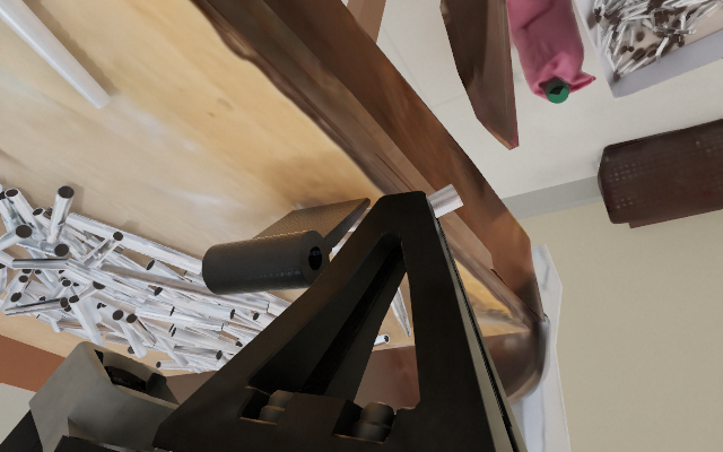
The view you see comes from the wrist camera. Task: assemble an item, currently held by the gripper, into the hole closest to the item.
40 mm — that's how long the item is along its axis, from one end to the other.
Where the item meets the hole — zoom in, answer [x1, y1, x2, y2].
[270, 180, 390, 300]
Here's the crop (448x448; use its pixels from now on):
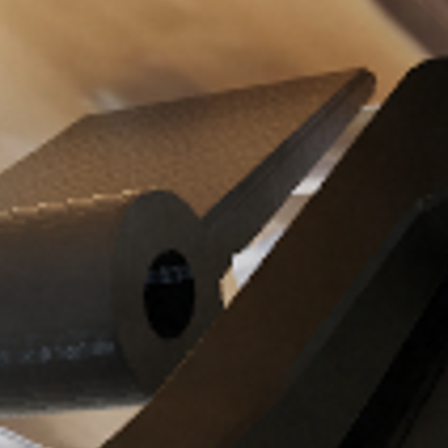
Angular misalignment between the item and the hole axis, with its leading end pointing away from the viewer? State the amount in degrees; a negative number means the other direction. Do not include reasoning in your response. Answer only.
-11
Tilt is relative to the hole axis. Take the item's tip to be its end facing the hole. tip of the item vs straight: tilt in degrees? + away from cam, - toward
-11°
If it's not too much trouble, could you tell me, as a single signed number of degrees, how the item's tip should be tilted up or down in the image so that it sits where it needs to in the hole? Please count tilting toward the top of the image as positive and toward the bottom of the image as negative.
+19°
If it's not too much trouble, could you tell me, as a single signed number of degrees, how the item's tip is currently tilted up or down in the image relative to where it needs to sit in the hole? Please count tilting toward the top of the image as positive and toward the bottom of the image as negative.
-19°
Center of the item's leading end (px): [248, 284]
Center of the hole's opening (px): [170, 294]
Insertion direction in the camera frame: [-0.90, 0.13, 0.42]
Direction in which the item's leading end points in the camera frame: [-0.87, 0.45, 0.19]
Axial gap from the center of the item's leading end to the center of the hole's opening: 7.7 mm
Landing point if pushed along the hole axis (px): [166, 293]
